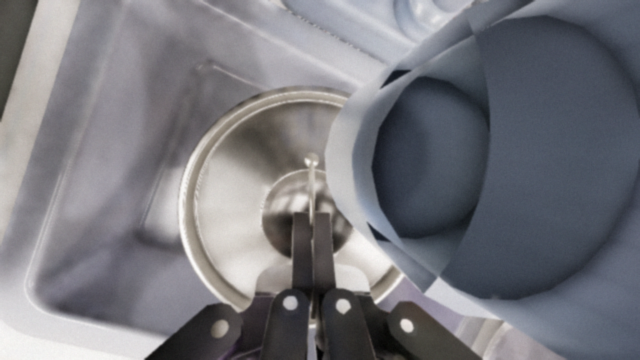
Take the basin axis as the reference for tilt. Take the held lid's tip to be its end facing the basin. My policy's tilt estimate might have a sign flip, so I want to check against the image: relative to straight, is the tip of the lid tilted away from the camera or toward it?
The tip is tilted away from the camera.

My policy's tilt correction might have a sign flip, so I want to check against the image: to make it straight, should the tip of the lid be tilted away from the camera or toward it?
The tip should be tilted toward the camera.

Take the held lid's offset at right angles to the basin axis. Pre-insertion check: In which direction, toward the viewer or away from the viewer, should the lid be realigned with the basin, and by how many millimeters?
Away from the viewer, 12 mm

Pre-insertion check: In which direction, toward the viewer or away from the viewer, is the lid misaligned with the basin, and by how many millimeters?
Toward the viewer, 12 mm

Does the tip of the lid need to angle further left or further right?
Further left
